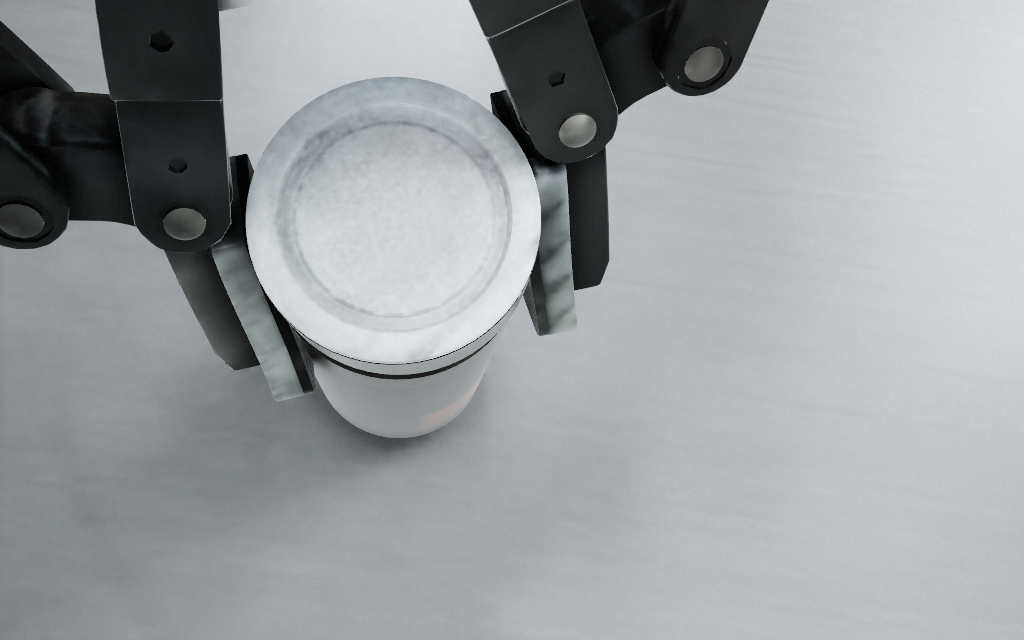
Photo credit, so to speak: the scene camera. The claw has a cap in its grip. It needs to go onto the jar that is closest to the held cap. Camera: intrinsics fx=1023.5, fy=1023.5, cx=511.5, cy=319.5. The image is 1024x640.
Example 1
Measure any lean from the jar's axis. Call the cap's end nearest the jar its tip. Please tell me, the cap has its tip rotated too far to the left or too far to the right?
Too far to the right.

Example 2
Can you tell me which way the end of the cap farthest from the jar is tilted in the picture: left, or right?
Left

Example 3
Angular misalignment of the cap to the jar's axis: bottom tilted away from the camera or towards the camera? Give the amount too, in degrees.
3° away

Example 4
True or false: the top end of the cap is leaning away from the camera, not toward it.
False

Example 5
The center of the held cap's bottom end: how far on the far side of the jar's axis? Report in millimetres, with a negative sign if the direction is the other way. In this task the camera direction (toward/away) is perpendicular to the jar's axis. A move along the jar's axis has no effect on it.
-0.4
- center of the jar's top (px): (397, 252)
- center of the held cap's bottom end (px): (399, 239)
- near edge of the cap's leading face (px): (402, 374)
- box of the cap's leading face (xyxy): [262, 109, 534, 374]
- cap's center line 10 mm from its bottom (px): (395, 221)
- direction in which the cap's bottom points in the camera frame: [-0.06, 0.17, 0.98]
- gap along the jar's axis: 8.2 mm
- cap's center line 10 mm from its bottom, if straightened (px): (398, 218)
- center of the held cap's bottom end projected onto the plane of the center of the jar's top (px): (399, 254)
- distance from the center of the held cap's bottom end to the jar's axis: 0.5 mm
